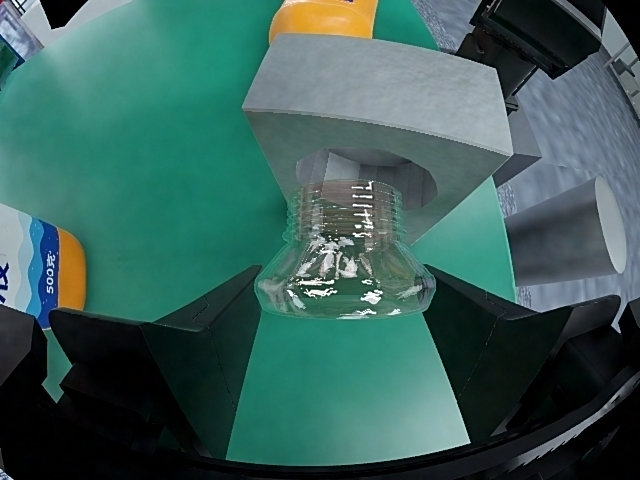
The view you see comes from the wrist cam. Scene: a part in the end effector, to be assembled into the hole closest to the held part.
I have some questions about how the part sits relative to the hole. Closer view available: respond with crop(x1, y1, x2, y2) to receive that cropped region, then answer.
crop(170, 20, 520, 370)
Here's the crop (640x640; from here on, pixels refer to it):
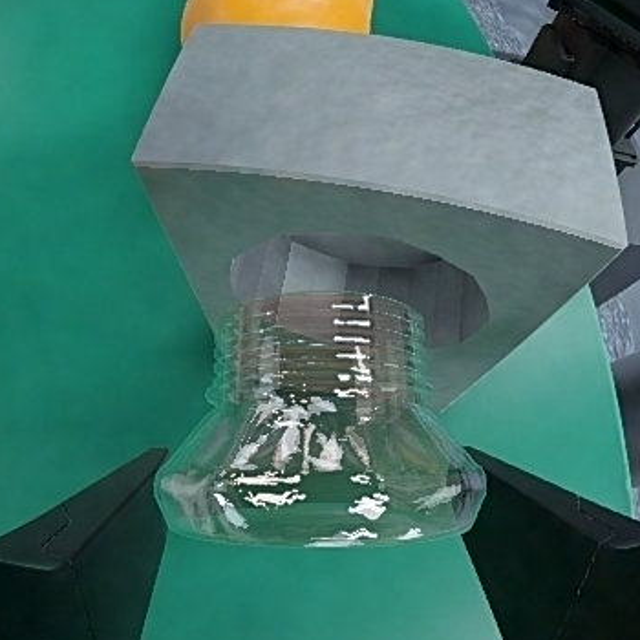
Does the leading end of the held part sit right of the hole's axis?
No
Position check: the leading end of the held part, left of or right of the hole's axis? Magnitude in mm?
Left, 7.3 mm
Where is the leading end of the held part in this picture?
[319, 325]
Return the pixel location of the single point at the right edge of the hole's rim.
[483, 328]
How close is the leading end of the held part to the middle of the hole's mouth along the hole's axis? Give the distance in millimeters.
6.0 mm
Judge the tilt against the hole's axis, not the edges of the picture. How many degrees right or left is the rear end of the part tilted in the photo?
10° right.
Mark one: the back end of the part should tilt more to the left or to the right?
left
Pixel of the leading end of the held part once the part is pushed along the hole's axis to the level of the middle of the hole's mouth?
[323, 300]
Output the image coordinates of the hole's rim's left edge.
[228, 284]
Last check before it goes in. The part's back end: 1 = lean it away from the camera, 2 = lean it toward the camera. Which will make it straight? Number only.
2
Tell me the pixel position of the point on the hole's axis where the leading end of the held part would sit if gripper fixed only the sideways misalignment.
[353, 329]
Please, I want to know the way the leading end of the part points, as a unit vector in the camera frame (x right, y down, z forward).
[0.00, -0.99, 0.15]
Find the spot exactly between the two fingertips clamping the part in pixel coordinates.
[305, 470]
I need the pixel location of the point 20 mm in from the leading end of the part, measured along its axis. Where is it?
[320, 420]
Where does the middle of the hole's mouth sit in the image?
[357, 303]
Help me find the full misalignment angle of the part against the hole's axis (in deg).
11°
